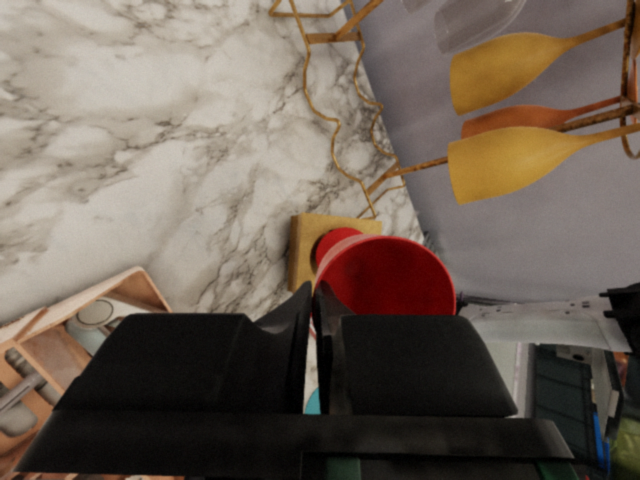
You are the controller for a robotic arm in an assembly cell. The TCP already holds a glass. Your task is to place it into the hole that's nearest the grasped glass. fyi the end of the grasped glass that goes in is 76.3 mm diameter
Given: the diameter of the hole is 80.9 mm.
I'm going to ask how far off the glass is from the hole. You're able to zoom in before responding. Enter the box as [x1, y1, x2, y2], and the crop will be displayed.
[290, 150, 570, 430]
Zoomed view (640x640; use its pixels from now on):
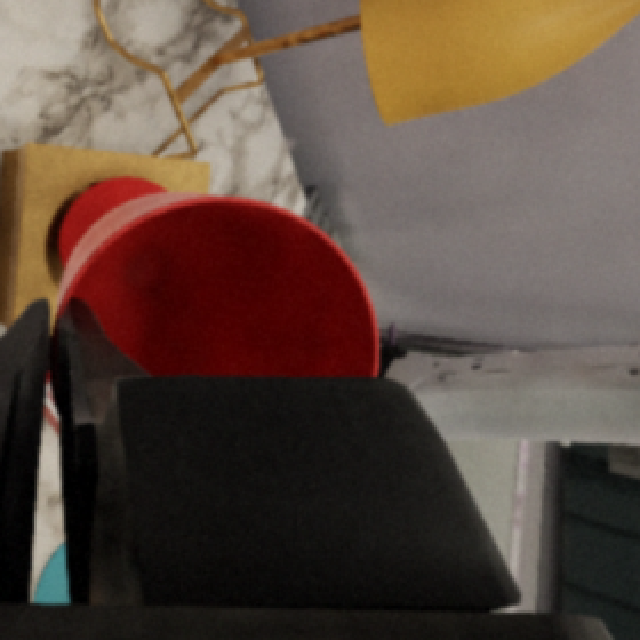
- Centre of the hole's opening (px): [112, 248]
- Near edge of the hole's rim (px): [47, 232]
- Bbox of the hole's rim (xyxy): [45, 180, 175, 316]
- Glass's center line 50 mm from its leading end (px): [140, 262]
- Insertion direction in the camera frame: [-0.23, -0.01, 0.97]
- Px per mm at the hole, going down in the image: 1.7
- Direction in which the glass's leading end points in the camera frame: [-0.03, -0.11, 0.99]
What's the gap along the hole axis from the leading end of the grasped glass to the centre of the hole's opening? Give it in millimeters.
Hard to tell at this size: about 0 to 29 mm. A closer look would help.
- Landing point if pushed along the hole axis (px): [119, 241]
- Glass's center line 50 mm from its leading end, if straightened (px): [160, 251]
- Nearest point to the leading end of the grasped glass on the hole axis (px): [118, 250]
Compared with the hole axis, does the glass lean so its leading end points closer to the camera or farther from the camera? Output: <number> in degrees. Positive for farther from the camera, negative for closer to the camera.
9.8
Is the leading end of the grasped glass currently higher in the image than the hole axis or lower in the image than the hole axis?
Higher
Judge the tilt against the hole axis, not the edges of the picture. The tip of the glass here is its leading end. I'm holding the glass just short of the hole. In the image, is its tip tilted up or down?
Up
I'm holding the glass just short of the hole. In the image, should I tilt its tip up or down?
Down
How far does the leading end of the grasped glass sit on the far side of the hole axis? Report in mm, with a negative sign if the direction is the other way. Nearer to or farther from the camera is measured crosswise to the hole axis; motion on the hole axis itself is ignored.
3.1
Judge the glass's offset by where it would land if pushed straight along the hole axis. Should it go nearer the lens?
Yes
